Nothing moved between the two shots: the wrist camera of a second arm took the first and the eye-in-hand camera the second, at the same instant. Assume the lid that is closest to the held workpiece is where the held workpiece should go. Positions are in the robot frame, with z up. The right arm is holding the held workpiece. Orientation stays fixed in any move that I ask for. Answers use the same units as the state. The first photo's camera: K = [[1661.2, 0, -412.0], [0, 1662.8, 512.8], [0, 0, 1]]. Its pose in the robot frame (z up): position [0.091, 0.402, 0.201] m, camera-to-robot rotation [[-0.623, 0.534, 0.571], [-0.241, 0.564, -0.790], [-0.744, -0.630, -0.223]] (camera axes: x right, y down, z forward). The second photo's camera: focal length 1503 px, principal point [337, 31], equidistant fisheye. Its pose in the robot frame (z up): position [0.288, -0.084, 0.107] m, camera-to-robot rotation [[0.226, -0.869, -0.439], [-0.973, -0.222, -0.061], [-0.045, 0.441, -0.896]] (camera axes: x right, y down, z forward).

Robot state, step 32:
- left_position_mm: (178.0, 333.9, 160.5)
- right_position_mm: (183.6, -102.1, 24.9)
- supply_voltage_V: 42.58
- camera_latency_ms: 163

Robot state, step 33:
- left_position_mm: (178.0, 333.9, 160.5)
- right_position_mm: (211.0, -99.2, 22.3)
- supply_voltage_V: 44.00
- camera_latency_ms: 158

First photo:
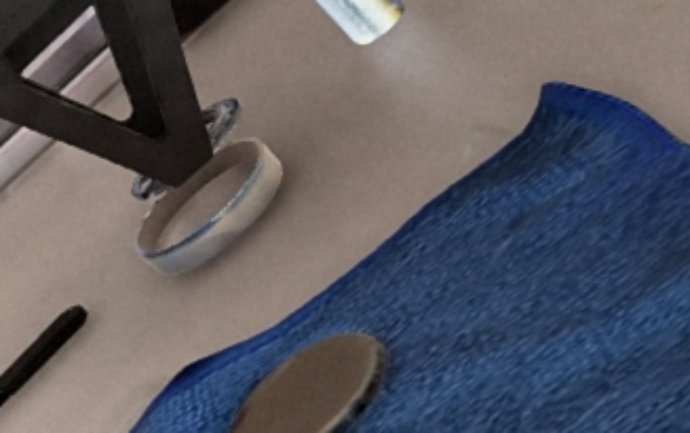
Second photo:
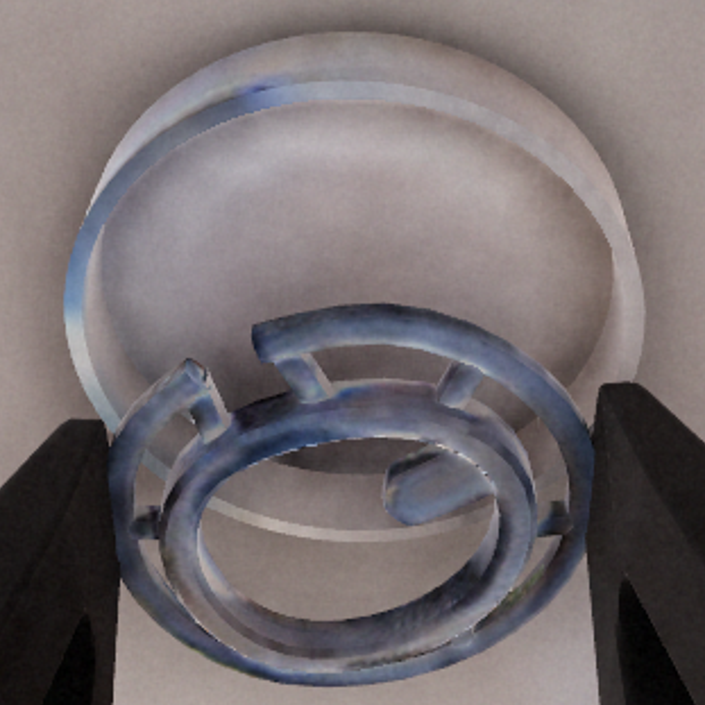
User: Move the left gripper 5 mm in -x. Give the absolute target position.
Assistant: (173.0, 333.9, 160.5)
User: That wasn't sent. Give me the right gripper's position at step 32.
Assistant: (183.6, -102.1, 24.9)
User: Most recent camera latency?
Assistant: 158 ms
